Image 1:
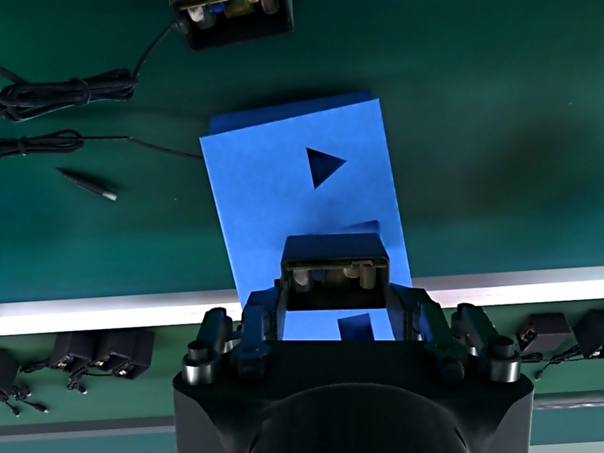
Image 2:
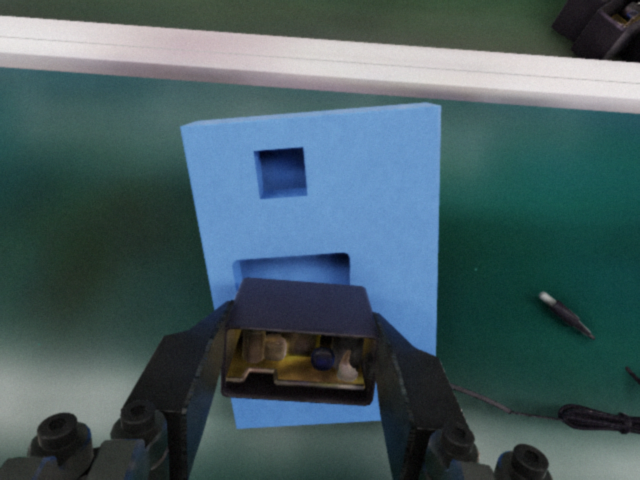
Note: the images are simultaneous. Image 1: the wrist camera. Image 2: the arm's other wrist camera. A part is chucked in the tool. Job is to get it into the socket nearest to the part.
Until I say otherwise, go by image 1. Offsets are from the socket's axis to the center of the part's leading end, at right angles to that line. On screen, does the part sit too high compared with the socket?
Yes

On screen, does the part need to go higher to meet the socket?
No

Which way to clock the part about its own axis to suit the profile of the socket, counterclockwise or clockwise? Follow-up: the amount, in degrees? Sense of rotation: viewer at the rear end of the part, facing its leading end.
counterclockwise, 9.7 deg

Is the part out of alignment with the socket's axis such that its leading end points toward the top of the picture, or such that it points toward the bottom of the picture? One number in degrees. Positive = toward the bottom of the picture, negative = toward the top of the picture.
-3.7

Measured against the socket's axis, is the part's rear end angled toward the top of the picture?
no

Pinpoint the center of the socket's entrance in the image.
(339, 251)

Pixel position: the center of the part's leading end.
(332, 257)

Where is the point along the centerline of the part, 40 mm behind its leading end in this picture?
(335, 284)

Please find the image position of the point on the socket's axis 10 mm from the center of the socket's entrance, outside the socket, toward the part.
(341, 255)

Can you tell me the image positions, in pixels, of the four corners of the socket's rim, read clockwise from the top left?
(291, 237), (379, 219), (388, 265), (301, 282)

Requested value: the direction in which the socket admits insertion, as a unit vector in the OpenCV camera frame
[0.02, -0.19, 0.98]

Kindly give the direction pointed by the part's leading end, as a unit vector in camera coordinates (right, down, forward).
[0.03, -0.25, 0.97]

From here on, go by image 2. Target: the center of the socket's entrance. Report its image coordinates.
(293, 285)

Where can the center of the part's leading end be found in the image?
(302, 310)

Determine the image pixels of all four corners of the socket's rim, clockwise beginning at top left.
(231, 260), (349, 252), (352, 308), (240, 316)

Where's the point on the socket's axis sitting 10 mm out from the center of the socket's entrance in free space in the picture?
(291, 295)

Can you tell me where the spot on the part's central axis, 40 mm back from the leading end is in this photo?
(299, 367)

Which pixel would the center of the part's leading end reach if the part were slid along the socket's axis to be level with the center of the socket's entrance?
(304, 289)

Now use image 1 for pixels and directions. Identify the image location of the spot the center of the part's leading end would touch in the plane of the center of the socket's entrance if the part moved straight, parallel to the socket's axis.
(331, 249)
